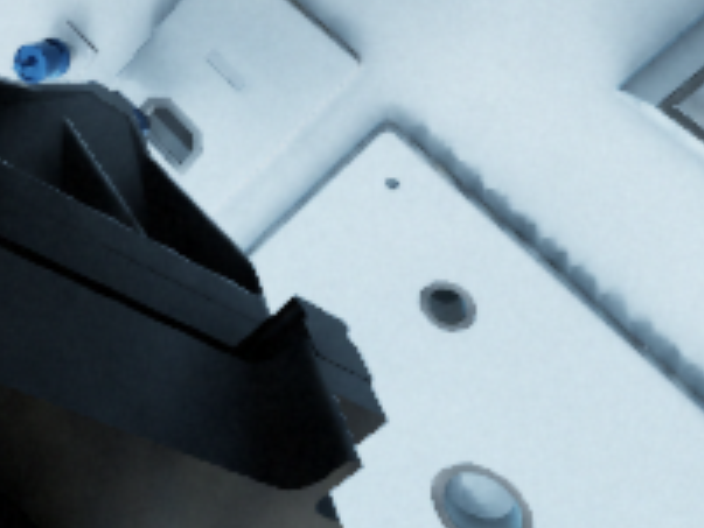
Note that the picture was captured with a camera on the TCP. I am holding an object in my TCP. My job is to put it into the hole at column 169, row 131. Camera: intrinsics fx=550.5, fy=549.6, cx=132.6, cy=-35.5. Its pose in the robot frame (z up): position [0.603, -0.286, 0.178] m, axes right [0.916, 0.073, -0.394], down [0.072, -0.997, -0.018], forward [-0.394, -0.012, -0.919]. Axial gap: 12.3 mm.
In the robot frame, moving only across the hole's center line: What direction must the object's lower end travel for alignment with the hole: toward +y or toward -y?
-y
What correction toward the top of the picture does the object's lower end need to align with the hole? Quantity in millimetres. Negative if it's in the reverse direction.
-7.5
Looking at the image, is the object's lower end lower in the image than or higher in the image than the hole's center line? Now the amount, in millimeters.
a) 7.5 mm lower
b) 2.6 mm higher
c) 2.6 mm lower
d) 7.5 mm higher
d
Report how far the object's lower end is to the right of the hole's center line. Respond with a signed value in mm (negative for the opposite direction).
-9.3
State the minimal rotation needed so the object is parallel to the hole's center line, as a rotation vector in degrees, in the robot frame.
[3, 2, 0]
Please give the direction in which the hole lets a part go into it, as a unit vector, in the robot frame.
[0.00, 0.00, -1.00]
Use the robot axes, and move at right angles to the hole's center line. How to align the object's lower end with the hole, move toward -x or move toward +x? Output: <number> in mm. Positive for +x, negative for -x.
+9.9
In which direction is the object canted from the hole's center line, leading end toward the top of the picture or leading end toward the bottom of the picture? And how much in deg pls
Hard to tell from this view: somewhere between 28° up and 9° down. I'd look again from closer, or from another side.
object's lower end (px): (125, 113)
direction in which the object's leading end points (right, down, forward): [0.42, 0.07, 0.91]
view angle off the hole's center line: 25°
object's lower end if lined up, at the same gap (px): (155, 142)
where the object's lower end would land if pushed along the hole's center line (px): (141, 104)
